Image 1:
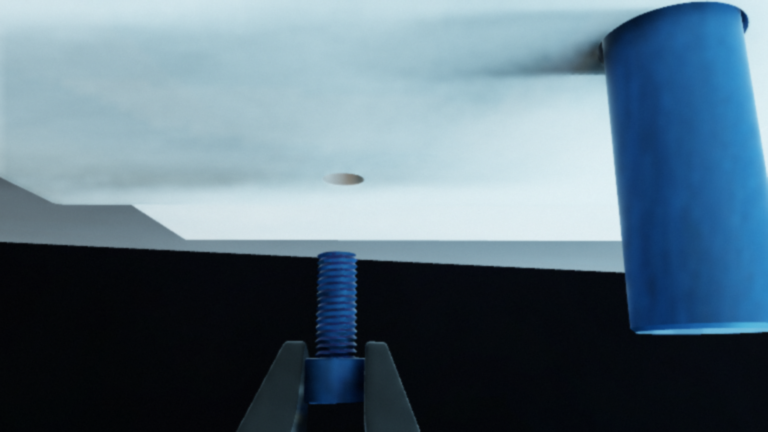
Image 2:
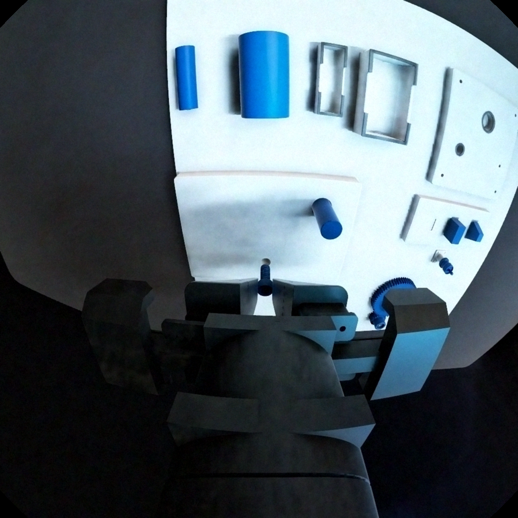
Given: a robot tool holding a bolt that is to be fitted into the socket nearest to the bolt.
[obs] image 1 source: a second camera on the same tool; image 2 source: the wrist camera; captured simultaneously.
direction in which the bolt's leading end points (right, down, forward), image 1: [-0.01, -0.97, 0.25]
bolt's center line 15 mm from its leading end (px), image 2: (265, 279)
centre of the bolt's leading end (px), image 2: (265, 267)
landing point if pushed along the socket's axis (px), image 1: (339, 167)
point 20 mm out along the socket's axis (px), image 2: (265, 276)
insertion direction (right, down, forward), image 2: [0.03, -0.62, 0.79]
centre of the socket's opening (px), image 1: (343, 180)
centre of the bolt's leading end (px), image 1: (337, 255)
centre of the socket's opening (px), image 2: (265, 262)
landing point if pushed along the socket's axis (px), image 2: (265, 254)
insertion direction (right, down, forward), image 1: [0.00, -0.97, 0.24]
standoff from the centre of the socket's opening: 18.4 mm
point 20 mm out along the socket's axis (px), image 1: (341, 270)
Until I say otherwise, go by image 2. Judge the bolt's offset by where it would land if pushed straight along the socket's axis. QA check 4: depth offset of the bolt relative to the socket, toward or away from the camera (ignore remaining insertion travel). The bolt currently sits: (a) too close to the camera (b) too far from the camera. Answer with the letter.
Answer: a
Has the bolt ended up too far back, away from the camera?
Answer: No
